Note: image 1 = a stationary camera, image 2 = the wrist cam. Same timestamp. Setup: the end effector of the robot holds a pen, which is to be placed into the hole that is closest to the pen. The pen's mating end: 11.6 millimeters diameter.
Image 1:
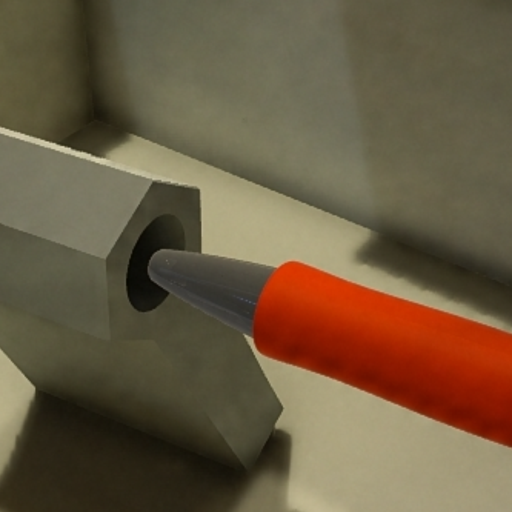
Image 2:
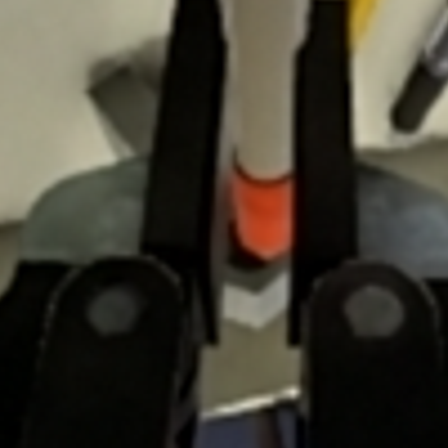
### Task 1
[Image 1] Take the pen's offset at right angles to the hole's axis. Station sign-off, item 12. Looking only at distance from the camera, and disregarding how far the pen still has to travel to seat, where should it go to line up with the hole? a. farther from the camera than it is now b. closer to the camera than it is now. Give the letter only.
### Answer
a
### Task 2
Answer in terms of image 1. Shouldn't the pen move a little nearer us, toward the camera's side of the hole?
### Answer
No
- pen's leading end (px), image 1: [155, 264]
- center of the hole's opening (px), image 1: [156, 263]
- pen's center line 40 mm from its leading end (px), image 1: [455, 370]
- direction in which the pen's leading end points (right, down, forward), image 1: [-0.84, -0.28, 0.46]
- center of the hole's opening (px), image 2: [248, 243]
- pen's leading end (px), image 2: [267, 249]
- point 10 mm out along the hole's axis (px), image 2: [247, 231]
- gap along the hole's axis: 2.8 mm
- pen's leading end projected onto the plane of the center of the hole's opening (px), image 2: [267, 252]
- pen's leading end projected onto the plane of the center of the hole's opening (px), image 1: [137, 257]
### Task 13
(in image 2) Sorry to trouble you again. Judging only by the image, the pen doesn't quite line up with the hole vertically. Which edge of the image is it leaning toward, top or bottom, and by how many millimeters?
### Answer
Bottom, 2.0 mm
